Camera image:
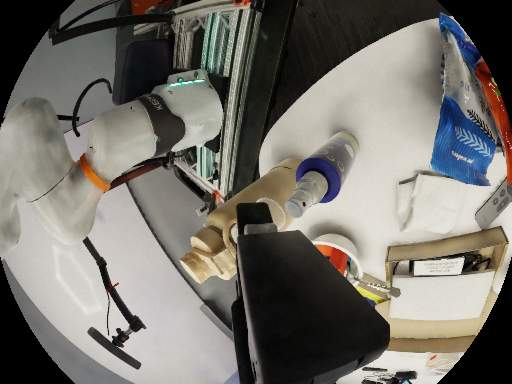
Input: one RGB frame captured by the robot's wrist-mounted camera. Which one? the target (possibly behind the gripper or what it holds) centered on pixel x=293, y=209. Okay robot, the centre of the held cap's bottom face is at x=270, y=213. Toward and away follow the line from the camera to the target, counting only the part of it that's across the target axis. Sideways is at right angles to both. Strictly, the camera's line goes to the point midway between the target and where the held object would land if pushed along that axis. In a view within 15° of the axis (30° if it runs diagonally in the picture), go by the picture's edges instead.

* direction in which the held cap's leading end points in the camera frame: [0.60, -0.47, 0.65]
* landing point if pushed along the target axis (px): x=281, y=202
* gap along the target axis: 16.9 mm
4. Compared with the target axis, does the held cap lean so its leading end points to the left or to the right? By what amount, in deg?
left, 1 deg
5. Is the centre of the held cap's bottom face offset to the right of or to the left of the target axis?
left
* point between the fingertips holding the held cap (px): x=249, y=219
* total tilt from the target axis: 1 deg
